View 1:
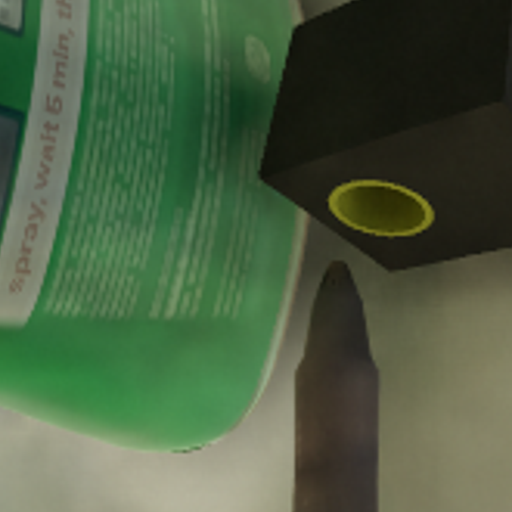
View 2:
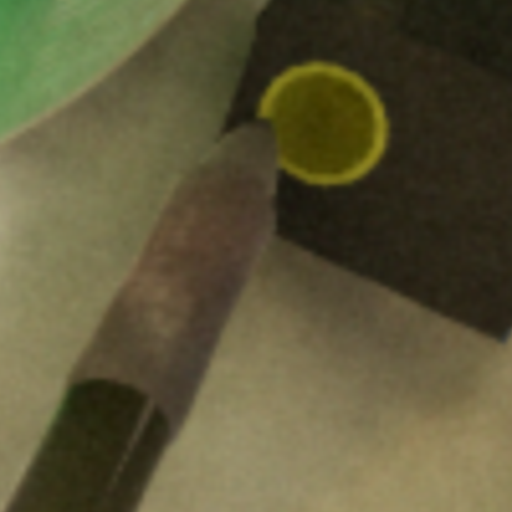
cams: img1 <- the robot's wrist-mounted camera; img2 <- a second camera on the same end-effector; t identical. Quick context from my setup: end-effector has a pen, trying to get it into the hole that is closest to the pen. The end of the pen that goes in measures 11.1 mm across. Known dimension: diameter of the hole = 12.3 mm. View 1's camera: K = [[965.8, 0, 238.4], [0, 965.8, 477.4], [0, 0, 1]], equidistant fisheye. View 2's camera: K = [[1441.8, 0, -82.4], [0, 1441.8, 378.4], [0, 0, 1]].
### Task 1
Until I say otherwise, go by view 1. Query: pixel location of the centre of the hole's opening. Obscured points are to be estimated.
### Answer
(380, 209)

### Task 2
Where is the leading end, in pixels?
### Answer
(337, 264)

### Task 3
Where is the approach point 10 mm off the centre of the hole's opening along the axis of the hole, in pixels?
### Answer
(369, 273)

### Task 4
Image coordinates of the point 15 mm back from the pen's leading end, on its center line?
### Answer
(337, 367)

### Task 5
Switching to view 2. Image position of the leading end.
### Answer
(262, 126)

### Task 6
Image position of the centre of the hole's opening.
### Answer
(321, 125)

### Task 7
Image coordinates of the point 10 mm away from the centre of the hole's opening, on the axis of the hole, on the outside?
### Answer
(290, 162)

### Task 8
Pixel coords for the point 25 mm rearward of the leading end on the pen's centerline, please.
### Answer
(193, 265)

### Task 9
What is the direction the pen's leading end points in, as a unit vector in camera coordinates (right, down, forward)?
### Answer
[0.42, -0.64, 0.64]

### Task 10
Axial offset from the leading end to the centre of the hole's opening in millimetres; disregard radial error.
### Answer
8.7 mm

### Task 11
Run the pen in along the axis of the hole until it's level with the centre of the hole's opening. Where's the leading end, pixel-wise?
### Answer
(290, 95)

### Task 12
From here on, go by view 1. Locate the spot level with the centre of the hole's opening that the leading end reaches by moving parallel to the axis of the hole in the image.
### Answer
(348, 210)

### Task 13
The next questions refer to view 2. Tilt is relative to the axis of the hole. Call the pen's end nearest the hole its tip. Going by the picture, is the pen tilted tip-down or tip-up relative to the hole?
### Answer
tip-up

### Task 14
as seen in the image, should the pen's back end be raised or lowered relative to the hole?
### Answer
it should be raised.

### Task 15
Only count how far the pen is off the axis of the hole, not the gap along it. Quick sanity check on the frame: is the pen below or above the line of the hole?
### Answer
Above

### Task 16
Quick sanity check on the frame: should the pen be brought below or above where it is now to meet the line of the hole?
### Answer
Below

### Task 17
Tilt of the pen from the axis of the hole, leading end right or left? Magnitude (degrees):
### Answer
6° left

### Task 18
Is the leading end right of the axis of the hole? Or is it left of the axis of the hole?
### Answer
Left

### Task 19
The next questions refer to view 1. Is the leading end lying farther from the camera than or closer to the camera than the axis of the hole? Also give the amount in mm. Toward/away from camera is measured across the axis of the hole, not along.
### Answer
1.8 mm farther
